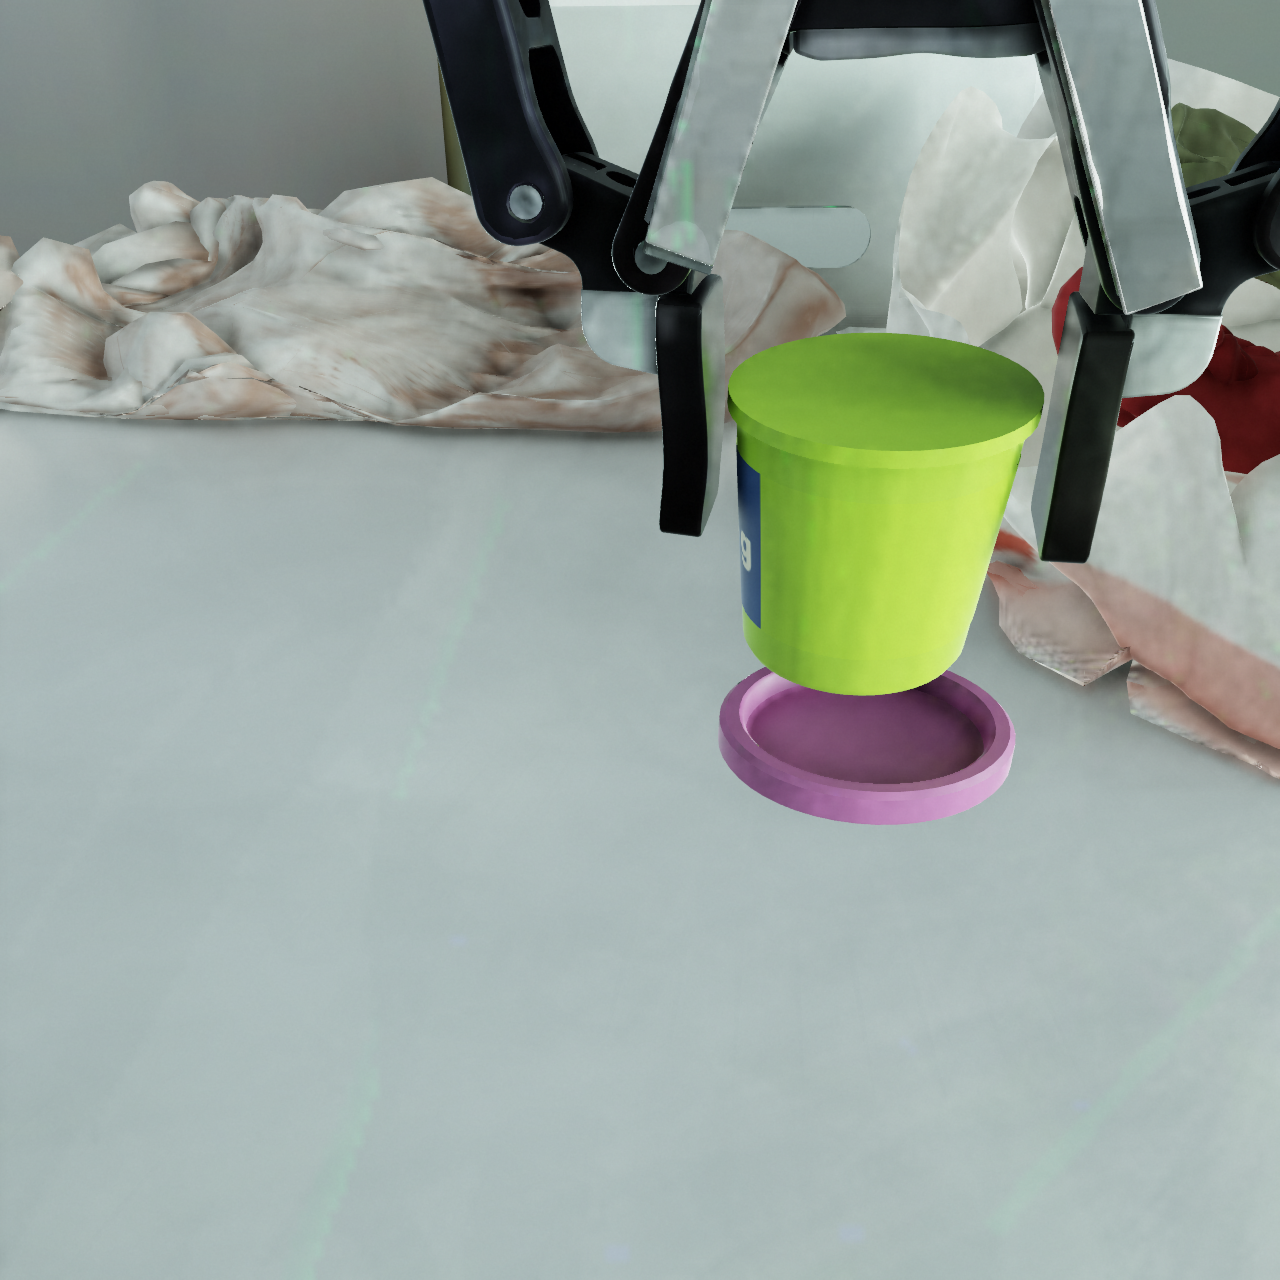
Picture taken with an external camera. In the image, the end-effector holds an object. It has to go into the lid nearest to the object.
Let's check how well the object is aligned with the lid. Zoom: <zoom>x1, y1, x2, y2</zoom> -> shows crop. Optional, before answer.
<zoom>530, 330, 1170, 970</zoom>
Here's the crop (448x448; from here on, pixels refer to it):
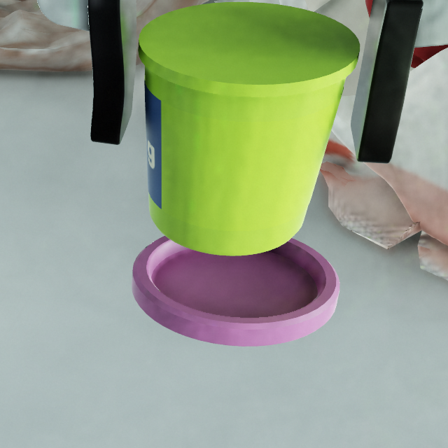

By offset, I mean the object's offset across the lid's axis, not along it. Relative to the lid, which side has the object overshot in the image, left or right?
Left

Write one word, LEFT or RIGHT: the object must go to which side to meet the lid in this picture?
RIGHT

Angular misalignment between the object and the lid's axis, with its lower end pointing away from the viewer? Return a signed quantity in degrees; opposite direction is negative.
6.3

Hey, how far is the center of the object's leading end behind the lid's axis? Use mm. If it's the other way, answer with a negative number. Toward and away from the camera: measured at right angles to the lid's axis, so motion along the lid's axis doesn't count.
4.6

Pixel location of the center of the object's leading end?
(225, 214)

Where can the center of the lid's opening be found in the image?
(234, 270)

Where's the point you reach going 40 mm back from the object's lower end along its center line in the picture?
(237, 66)

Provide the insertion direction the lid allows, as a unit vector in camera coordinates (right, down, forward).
[0.01, 0.88, 0.48]

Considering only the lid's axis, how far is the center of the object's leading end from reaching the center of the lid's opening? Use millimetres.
13.1 mm

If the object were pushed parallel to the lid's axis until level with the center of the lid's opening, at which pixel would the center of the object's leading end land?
(221, 259)
